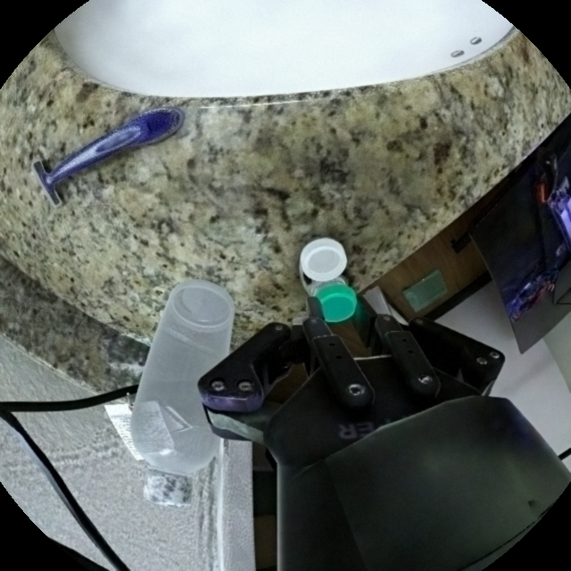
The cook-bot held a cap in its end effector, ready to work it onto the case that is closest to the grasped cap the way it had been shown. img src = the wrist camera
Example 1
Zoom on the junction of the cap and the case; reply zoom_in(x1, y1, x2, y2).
zoom_in(290, 250, 390, 350)
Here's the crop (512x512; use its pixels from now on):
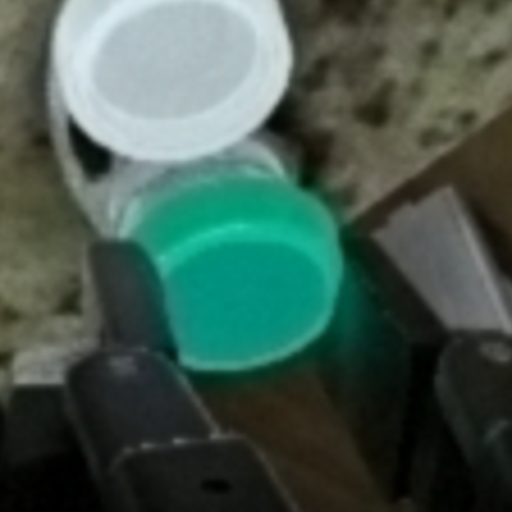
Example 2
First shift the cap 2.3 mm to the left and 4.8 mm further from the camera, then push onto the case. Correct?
No. Swing the cap's back end 2° further from the camera, pivoting on its leading end. Then make that move, and guide it straight on.
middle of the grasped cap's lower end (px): (229, 258)
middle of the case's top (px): (204, 225)
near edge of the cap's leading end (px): (209, 180)
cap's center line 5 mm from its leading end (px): (235, 284)
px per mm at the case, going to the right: 6.7
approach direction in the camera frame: [-0.05, -0.68, 0.73]
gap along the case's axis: 11.8 mm
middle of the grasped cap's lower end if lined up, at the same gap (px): (219, 284)
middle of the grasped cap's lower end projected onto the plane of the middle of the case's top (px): (213, 200)
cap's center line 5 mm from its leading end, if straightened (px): (236, 285)
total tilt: 3°
